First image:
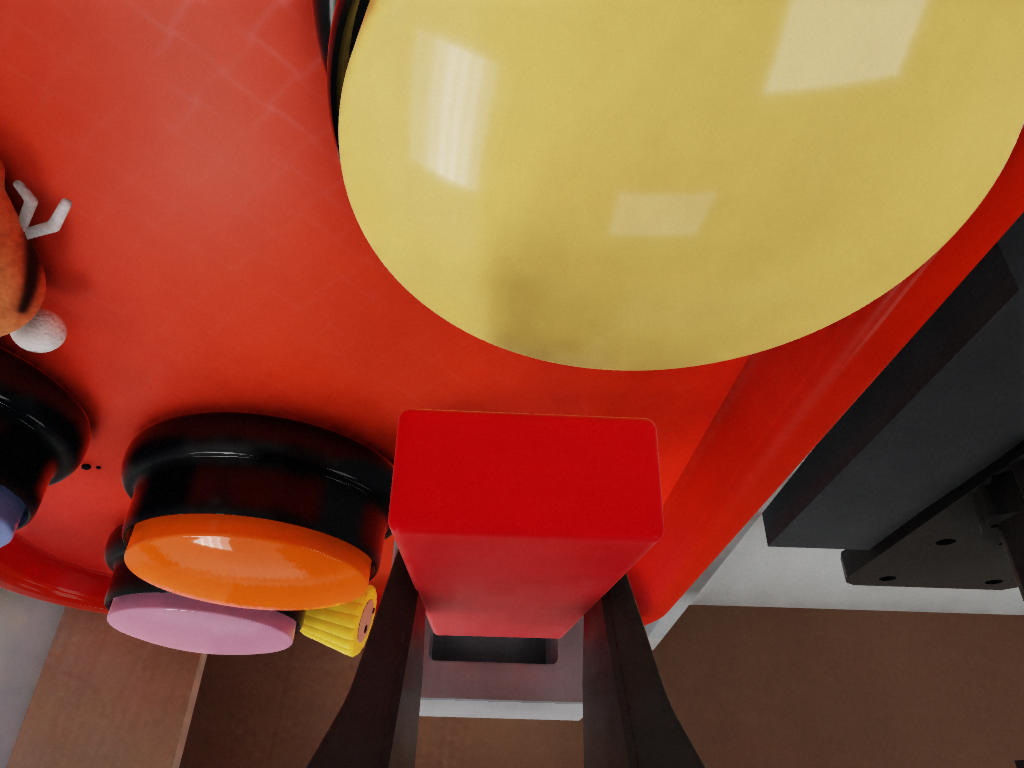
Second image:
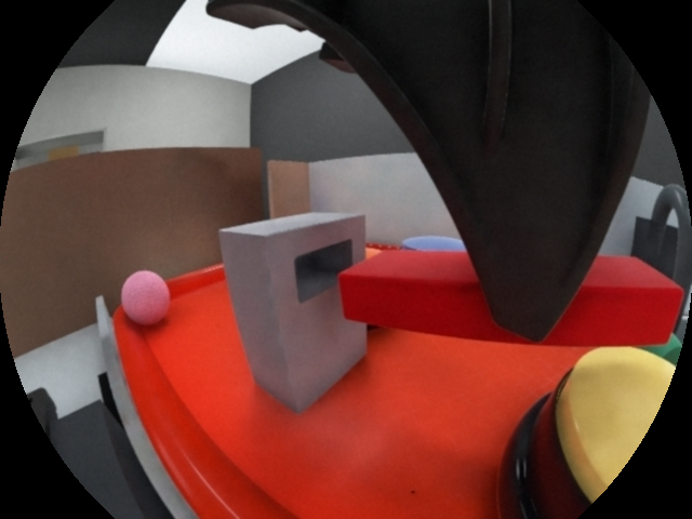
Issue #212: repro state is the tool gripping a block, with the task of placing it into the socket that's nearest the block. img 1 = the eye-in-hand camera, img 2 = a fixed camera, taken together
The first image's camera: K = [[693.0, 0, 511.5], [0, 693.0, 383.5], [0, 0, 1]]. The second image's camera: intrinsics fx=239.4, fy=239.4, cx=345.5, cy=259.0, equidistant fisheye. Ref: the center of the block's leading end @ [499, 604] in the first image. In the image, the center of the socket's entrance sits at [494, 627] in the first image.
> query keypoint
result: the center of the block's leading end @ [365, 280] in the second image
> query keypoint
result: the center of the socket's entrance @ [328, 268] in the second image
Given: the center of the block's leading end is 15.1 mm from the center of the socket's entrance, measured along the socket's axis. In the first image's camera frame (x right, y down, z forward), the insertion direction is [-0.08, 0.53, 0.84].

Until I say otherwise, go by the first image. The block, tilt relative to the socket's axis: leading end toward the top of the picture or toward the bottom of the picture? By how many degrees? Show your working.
Leading end at [499, 604]
50 mm back along its center line: [510, 554]
If it were straight, that would be at [519, 521]
The difference has a component of 32.1 px toward the bottom of the picture
At about 6.07 px/mm, that's 32.1 / 6.07 = 5.3 mm
Its tail end leans asin(5.3 / 50) = 6° that way, so its leading end points toward the top of the picture
=> 6° up
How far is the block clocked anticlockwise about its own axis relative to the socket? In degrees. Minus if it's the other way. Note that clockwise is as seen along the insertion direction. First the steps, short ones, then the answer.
Across its leading end, its midline runs from [434, 602] to [563, 606]
Matched to the socket, that would run from [434, 602] to [563, 606]
So it's rolled about 0°
=> 0
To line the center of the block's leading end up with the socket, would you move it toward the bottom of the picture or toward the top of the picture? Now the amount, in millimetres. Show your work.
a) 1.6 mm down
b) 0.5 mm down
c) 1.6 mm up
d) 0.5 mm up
Leading end at [499, 604], socket at [494, 627]
Gap along the axis ≈ 15.1 mm
Pushed straight in, it lands at [495, 621]
Its miss has a component of 6.7 px toward the top of the picture
Scale that way ≈ 4.31 px/mm
Offset = 6.7 / 4.31 = 1.6 mm
=> a
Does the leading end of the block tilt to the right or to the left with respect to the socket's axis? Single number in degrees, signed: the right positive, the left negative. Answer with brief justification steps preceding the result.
Leading end at [499, 604]
50 mm back along its center line: [510, 554]
If it were straight, that would be at [519, 521]
The difference has a component of 9.1 px to the left
At about 6.28 px/mm, that's 9.1 / 6.28 = 1.4 mm
Its tail end leans asin(1.4 / 50) = 2° that way, so its leading end points to the right
=> +2
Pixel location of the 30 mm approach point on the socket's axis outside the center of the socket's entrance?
[503, 592]
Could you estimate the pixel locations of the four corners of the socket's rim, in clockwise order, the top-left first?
[433, 592], [556, 597], [558, 664], [428, 660]
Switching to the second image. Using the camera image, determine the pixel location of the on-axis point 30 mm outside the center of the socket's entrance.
[410, 285]
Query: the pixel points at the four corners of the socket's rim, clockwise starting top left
[293, 257], [352, 238], [353, 275], [298, 305]
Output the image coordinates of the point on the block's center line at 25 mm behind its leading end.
[444, 287]
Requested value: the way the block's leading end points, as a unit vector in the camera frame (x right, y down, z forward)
[-0.82, -0.03, 0.57]
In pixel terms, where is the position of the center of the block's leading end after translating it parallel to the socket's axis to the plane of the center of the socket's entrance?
[328, 272]
